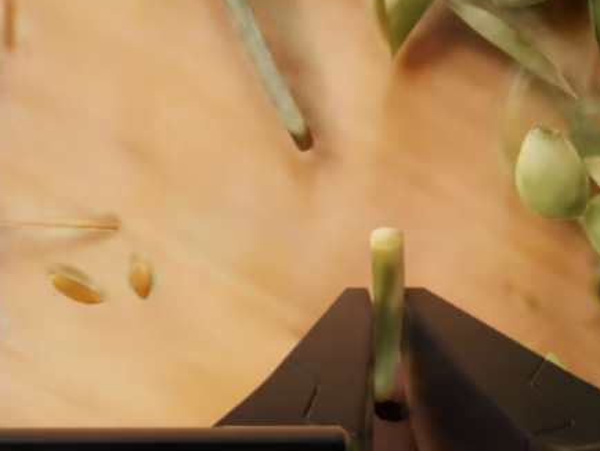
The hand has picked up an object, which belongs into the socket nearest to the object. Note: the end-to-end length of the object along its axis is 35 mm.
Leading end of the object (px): (378, 391)
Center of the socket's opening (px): (391, 411)
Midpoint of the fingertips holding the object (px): (380, 316)
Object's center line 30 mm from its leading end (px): (386, 259)
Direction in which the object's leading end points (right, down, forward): [0.02, 0.86, 0.51]
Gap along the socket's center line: 0.17 cm
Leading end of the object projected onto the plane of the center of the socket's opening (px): (377, 399)
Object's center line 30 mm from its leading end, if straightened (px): (393, 240)

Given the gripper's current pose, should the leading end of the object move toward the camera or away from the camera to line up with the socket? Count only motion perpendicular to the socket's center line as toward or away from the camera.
Toward

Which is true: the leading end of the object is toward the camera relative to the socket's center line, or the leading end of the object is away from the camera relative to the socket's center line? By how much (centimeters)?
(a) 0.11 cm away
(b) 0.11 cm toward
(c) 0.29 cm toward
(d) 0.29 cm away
d

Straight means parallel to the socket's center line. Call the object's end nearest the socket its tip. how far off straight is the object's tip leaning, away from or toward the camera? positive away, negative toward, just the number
+13°

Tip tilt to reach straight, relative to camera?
13° toward the camera.
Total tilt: 13°
